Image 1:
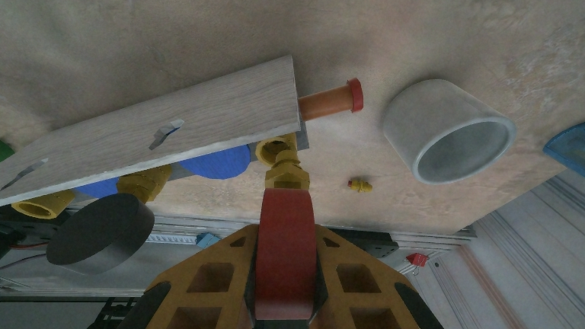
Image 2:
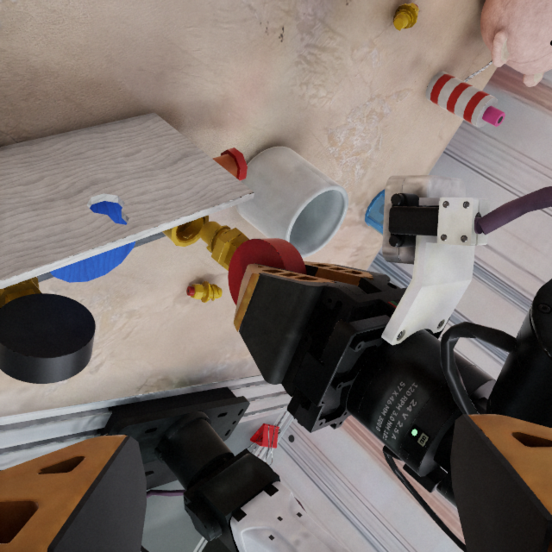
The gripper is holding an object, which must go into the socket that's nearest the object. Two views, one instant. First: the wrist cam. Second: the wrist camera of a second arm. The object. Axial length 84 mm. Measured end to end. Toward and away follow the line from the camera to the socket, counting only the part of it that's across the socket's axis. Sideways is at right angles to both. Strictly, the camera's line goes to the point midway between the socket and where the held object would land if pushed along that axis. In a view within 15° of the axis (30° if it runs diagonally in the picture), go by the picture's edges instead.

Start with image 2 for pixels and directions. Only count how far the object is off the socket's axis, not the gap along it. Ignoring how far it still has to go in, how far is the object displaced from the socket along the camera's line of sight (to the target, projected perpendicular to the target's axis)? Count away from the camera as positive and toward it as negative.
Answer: +5 mm
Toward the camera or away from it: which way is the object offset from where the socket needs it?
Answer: Away
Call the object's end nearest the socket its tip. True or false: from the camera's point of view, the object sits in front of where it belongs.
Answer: False
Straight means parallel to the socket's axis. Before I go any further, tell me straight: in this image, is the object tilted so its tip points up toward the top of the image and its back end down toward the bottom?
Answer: No
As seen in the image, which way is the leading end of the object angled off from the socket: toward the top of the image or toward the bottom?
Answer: bottom
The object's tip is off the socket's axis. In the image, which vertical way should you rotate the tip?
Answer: Up
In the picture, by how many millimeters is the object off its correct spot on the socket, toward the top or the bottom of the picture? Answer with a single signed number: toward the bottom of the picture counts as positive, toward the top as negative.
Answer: -7 mm
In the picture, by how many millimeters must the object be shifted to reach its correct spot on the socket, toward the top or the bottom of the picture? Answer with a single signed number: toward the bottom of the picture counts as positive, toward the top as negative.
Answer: +7 mm
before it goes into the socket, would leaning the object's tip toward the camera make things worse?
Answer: no
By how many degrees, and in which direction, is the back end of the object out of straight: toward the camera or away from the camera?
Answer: 3°, toward the camera
